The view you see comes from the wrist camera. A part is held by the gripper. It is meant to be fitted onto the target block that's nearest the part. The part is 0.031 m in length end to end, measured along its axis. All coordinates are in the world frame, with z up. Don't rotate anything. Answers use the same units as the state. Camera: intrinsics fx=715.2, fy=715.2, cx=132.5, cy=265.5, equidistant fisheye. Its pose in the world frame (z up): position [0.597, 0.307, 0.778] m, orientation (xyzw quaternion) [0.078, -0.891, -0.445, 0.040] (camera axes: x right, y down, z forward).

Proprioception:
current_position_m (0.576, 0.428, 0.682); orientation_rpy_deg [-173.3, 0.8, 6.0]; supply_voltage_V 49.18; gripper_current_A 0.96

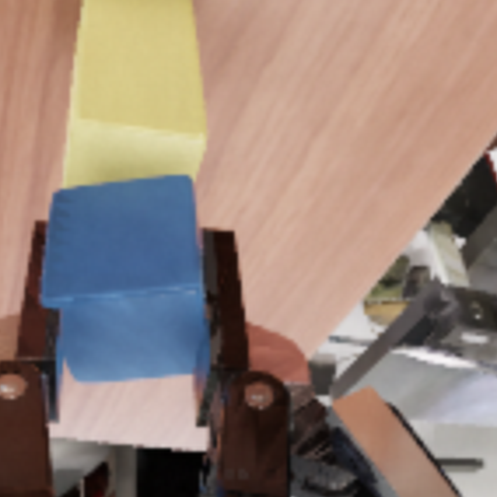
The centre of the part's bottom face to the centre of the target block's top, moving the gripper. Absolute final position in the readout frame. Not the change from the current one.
(0.578, 0.421, 0.674)
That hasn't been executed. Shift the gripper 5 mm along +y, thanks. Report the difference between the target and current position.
(0.000, 0.005, 0.000)
